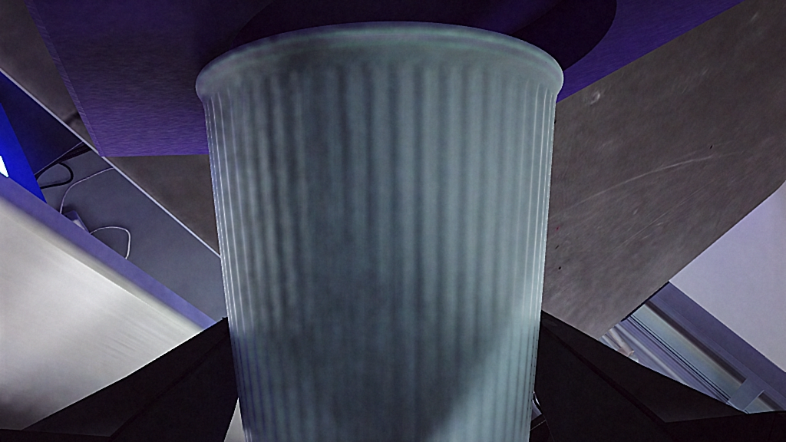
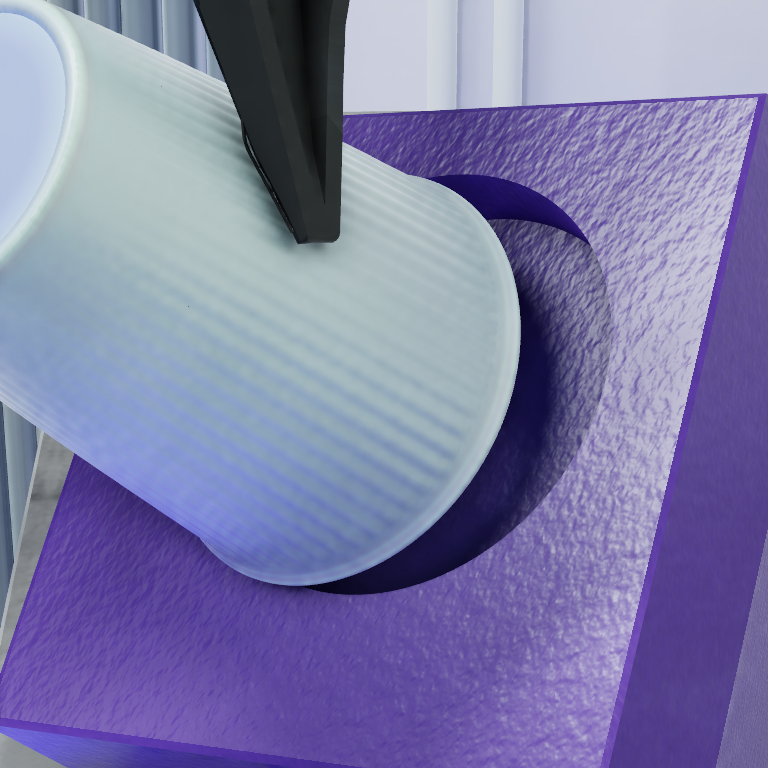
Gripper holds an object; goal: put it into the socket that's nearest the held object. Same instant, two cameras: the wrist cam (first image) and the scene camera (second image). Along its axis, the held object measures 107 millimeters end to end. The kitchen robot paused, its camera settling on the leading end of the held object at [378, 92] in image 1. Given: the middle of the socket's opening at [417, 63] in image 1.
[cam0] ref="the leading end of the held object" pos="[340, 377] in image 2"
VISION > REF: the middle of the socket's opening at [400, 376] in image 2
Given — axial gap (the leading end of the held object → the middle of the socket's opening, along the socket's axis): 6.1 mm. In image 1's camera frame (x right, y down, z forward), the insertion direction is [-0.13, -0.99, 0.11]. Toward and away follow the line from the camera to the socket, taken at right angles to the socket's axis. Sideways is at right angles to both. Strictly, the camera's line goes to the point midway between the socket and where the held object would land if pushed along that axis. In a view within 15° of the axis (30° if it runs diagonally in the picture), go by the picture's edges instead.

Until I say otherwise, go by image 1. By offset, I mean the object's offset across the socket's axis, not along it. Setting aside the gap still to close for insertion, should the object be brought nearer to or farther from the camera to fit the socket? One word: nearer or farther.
farther
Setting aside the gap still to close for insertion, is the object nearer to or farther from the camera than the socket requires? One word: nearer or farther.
nearer
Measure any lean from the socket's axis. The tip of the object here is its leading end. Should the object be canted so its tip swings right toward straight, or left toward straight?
Left
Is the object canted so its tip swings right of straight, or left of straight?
Right
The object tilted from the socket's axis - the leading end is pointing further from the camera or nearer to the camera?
Nearer
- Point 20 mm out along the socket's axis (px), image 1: [428, 144]
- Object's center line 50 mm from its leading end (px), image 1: [383, 303]
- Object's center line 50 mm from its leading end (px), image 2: [174, 279]
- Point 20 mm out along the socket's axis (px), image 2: [348, 329]
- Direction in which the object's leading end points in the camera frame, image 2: [0.57, 0.35, 0.74]
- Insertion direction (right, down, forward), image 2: [0.49, 0.44, 0.75]
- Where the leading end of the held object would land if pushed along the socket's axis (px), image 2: [355, 391]
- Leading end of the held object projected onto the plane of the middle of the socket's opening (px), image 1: [375, 67]
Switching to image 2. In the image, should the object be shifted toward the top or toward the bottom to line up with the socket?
Toward the top
